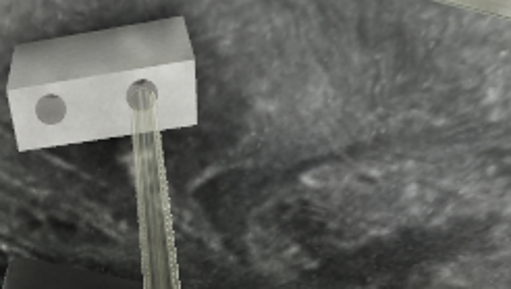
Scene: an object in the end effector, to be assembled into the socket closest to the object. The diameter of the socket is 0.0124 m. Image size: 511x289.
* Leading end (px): (142, 100)
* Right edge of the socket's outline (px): (158, 92)
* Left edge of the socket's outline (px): (125, 98)
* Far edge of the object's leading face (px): (144, 112)
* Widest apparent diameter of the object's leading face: 27 px
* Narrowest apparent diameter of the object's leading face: 24 px
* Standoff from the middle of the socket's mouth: 15.9 mm
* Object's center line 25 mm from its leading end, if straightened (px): (146, 130)
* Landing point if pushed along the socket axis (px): (140, 83)
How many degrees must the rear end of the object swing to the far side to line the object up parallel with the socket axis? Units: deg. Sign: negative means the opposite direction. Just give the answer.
-5
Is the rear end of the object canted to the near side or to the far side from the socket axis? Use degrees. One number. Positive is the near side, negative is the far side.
-5
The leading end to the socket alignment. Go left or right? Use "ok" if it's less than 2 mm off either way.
ok
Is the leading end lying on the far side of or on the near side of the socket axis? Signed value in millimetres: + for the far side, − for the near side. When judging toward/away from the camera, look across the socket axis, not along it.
-4.7
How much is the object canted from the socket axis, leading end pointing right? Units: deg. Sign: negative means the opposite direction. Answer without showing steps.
1
